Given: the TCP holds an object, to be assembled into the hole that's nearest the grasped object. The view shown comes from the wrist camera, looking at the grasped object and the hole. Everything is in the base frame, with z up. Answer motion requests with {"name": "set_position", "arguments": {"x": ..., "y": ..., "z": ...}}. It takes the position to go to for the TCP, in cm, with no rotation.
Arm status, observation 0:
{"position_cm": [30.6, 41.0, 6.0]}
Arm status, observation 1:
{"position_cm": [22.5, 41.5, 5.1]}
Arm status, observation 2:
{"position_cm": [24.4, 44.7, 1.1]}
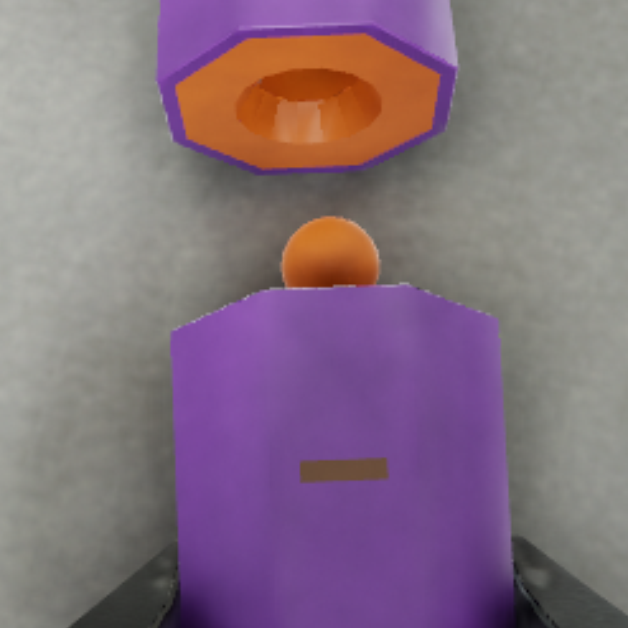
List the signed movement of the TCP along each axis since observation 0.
[-6.2, 3.7, -4.9]
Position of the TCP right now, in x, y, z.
[24.4, 44.7, 1.1]
